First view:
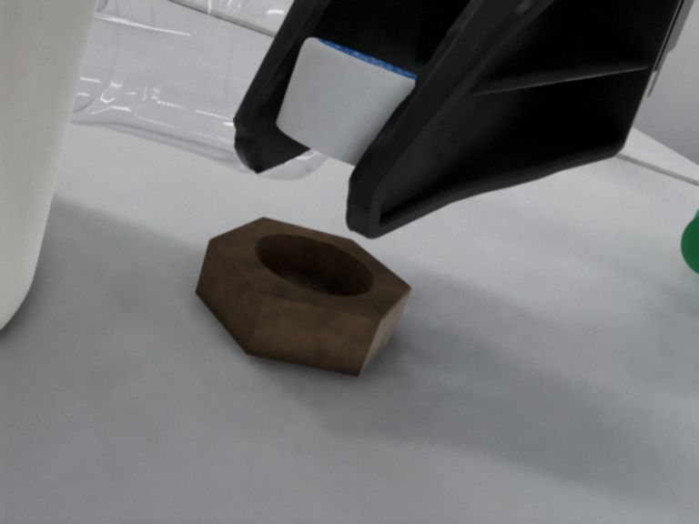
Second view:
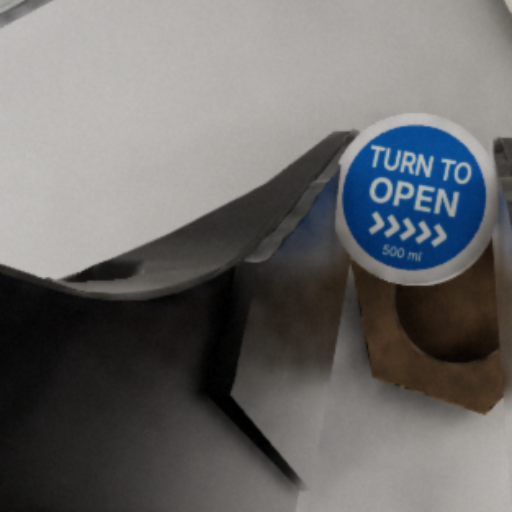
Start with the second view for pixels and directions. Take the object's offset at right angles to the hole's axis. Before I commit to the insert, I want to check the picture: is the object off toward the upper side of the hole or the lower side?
It's off toward the upper side in the picture.
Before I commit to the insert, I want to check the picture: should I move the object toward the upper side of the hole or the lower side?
Move it toward the lower side in the picture.
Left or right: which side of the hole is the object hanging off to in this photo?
left
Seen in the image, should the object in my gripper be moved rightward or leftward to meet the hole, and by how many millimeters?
Rightward, 6.6 mm
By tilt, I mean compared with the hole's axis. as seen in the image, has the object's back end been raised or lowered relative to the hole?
it's been lowered.
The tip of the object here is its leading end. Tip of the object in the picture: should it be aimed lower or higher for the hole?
lower
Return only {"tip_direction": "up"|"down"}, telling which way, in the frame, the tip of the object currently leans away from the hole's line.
{"tip_direction": "up"}
